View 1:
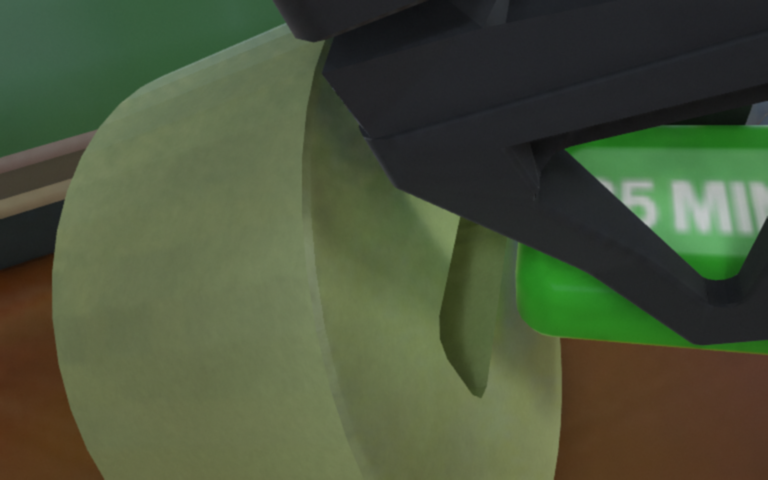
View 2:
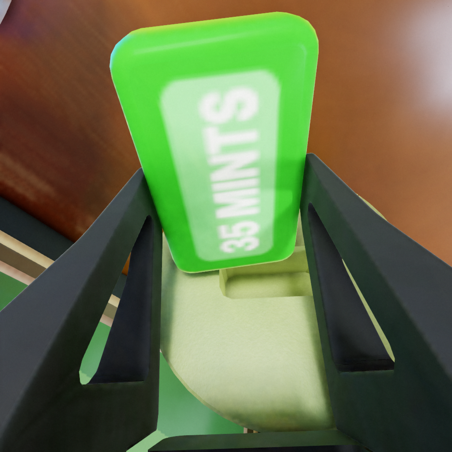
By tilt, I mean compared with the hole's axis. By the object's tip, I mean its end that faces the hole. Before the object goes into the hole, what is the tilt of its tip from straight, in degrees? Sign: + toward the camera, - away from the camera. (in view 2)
+18.8°
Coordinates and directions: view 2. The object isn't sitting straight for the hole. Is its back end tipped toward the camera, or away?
Away
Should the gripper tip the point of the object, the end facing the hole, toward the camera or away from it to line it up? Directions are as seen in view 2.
Away from it
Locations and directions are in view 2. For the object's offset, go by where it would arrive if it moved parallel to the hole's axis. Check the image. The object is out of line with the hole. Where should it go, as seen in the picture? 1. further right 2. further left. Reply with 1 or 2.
1
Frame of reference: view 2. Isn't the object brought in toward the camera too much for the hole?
No
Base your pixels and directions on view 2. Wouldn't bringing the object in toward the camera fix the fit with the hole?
Yes
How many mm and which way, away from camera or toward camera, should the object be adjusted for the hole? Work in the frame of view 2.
4 mm toward the camera.
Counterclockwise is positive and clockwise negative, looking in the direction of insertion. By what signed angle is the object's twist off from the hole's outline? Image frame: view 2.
+5.8°
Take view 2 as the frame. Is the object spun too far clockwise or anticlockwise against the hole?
anticlockwise
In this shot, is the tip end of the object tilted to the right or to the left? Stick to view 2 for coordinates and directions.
It's tilted to the right.
